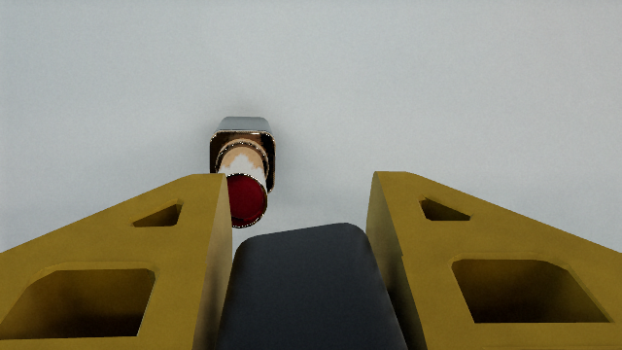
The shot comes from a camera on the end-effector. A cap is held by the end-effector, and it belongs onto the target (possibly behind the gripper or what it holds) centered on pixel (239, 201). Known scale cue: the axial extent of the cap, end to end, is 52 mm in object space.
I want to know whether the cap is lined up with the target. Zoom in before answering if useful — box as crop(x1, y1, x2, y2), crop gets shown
crop(170, 100, 420, 350)
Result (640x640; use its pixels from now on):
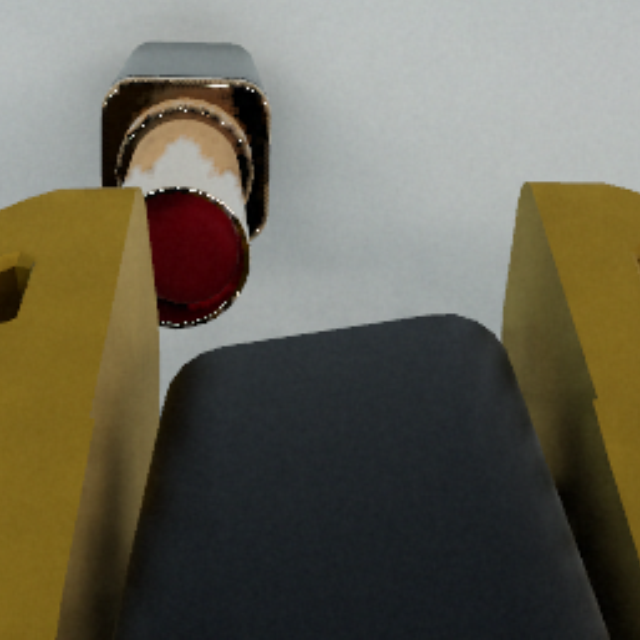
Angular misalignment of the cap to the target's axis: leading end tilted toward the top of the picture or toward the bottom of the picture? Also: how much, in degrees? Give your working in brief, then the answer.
Leading end at (353, 490)
10 mm back along its center line: (363, 617)
If it were straight, that would be at (380, 592)
The difference has a component of 25.4 px toward the bottom of the picture
At about 25.82 px/mm, that's 25.4 / 25.82 = 1.0 mm
Its tail end leans asin(1.0 / 10) = 6° that way, so its leading end points toward the top of the picture
Final answer: Up, 6 degrees
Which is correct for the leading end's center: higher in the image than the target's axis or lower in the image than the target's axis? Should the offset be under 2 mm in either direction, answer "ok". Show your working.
Leading end at (353, 490), target at (177, 258)
Gap along the axis ≈ 31.1 mm
Pushed straight on, it lands at (305, 308)
Its miss has a component of 53.1 px toward the bottom of the picture
Scale that way ≈ 15.47 px/mm
Offset = 53.1 / 15.47 = 3.4 mm
Final answer: Lower
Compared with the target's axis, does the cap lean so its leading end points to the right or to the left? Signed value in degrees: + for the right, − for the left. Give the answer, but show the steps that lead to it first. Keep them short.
Leading end at (353, 490)
10 mm back along its center line: (363, 617)
If it were straight, that would be at (380, 592)
The difference has a component of 17.2 px to the left
At about 27.43 px/mm, that's 17.2 / 27.43 = 0.6 mm
Its tail end leans asin(0.6 / 10) = 3° that way, so its leading end points to the right
Final answer: 3
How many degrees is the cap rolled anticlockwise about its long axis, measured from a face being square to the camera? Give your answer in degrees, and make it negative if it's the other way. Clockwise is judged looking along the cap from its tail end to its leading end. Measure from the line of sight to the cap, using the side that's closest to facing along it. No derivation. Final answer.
5
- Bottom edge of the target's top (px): (178, 330)
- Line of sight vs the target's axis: 13 degrees
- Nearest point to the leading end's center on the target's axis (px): (162, 419)
